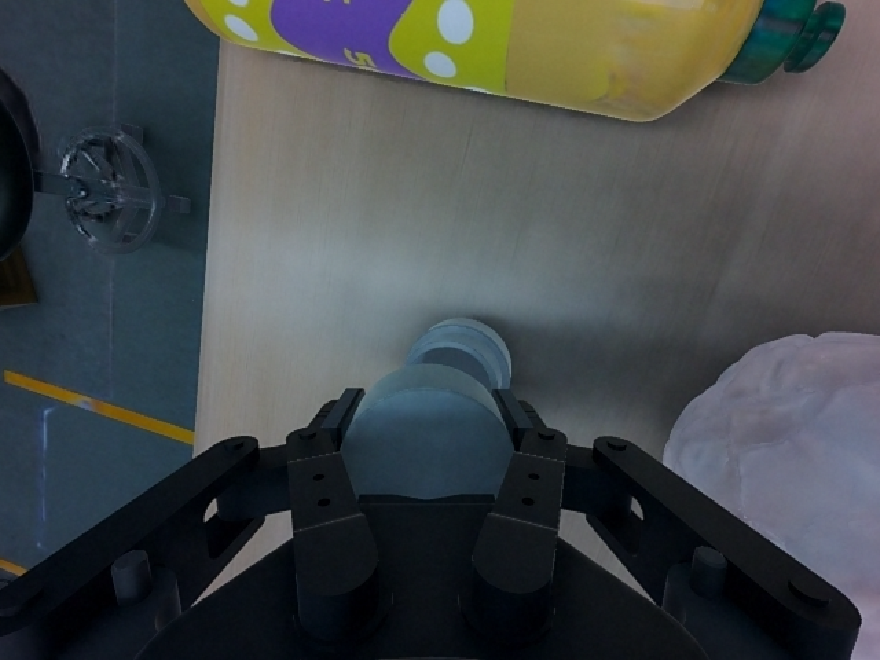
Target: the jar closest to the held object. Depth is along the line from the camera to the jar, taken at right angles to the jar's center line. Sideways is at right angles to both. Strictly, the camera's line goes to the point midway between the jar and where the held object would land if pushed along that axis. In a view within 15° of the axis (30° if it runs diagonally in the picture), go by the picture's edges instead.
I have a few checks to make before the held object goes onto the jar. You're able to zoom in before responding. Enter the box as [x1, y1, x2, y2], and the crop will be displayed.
[280, 260, 530, 510]
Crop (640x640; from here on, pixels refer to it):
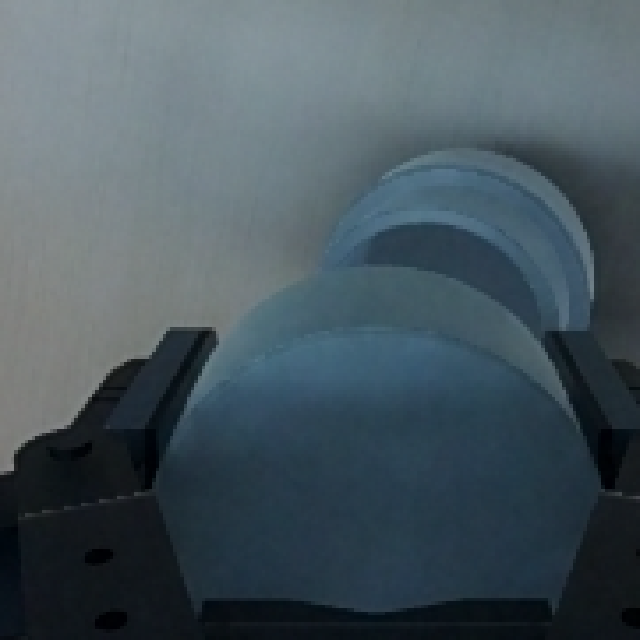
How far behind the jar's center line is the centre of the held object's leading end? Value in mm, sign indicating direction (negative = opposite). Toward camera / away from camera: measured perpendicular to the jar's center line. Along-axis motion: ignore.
5.2
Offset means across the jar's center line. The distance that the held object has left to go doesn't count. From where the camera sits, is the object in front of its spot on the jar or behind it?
behind
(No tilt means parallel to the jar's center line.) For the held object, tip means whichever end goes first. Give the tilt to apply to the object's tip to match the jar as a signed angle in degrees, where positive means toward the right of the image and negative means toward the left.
+13°
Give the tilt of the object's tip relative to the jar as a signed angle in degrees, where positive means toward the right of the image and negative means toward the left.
-13°
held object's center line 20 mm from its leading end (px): [378, 530]
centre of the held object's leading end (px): [379, 448]
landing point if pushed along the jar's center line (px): [427, 364]
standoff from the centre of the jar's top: 32.3 mm
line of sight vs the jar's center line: 23°
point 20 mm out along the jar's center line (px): [402, 377]
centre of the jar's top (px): [429, 332]
